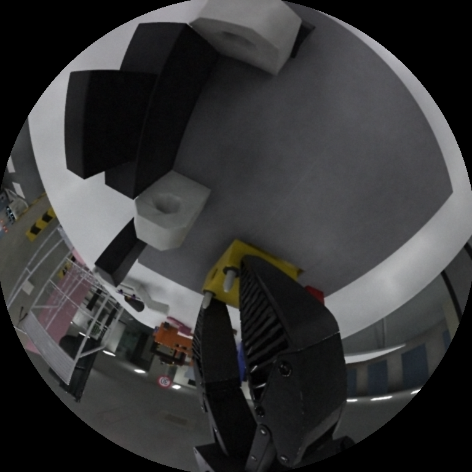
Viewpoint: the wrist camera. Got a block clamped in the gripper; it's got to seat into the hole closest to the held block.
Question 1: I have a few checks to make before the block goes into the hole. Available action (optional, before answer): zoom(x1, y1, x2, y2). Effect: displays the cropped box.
zoom(180, 170, 350, 340)
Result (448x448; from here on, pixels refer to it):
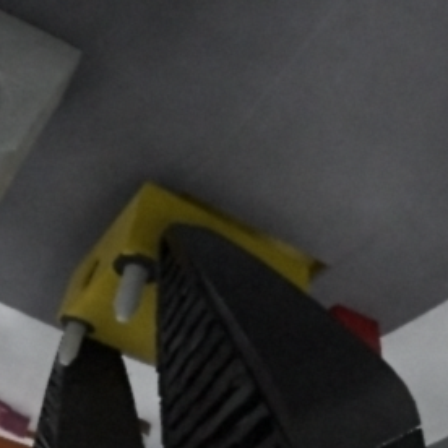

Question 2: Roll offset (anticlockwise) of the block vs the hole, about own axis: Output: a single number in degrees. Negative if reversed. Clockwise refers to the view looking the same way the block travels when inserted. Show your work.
Across its leading end, its midline runs from [106, 229] to [251, 299]
Matched to the hole, that would run from [105, 230] to [252, 299]
So it's rolled about 1° clockwise
=> -1

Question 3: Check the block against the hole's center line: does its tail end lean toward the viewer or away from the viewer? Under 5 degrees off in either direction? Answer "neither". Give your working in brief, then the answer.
If it were straight, the block would be seen about 54° from end-on
It's seen about 56° from end-on
Its tail end leans 56 - 54 = 2° away from the viewer, so its leading end points toward the viewer
=> neither

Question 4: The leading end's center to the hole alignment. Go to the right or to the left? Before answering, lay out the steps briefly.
Leading end at [183, 267], hole at [211, 276]
Gap along the axis ≈ 5.2 mm
Pushed straight in, it lands at [186, 252]
Its miss has a component of 28.9 px to the left
Scale that way ≈ 3.59 px/mm
Offset = 28.9 / 3.59 = 8.1 mm
=> Right

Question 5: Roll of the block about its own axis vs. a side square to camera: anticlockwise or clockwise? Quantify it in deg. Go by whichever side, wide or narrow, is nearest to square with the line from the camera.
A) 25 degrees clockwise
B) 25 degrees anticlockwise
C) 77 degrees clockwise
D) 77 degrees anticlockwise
A

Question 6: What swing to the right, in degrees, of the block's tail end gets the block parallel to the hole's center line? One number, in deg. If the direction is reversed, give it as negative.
1

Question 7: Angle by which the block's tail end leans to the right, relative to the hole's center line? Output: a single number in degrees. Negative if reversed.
-1

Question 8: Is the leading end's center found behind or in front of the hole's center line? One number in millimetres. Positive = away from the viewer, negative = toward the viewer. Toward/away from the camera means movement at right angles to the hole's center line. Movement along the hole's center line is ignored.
-9.6

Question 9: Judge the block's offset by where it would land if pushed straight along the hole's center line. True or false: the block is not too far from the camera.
True
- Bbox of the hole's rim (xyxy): [105, 191, 331, 332]
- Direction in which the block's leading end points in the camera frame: [0.21, -0.67, 0.71]
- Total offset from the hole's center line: 12.5 mm
